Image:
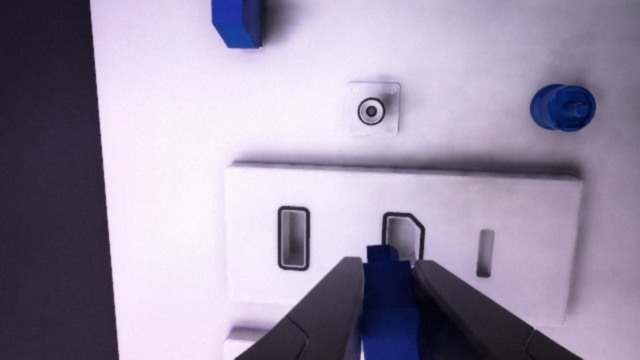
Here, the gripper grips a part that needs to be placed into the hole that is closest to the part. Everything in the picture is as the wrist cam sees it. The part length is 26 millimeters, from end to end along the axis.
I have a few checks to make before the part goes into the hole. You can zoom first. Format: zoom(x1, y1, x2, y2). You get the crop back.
zoom(160, 90, 430, 360)
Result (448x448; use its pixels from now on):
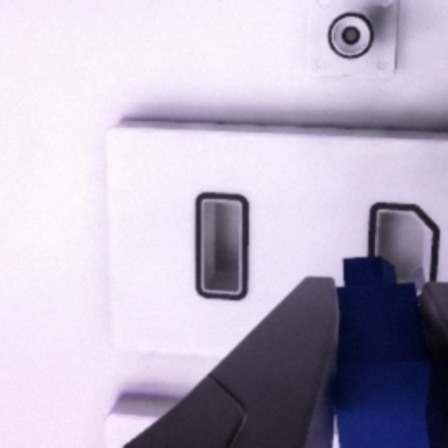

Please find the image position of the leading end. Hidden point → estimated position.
(371, 299)

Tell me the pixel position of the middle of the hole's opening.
(402, 257)

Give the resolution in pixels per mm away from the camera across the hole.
4.7

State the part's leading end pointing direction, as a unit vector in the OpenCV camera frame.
[0.06, -0.44, 0.89]

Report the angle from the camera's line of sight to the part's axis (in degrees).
37.7

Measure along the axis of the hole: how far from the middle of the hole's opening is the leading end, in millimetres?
32.2 mm

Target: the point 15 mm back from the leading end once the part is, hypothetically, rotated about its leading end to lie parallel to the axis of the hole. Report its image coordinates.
(370, 341)

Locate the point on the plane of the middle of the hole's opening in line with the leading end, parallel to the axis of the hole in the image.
(371, 237)

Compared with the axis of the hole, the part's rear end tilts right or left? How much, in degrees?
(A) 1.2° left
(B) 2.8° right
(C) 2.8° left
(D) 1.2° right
B

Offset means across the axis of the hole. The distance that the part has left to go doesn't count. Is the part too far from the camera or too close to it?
Too close to the camera, by 4.6 mm.

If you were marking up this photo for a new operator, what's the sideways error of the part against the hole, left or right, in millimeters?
Left, 6.0 mm

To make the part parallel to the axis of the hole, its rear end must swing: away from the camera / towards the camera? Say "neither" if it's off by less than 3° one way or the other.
towards

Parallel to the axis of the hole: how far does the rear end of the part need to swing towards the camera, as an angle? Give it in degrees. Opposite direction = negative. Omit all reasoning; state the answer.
15.1
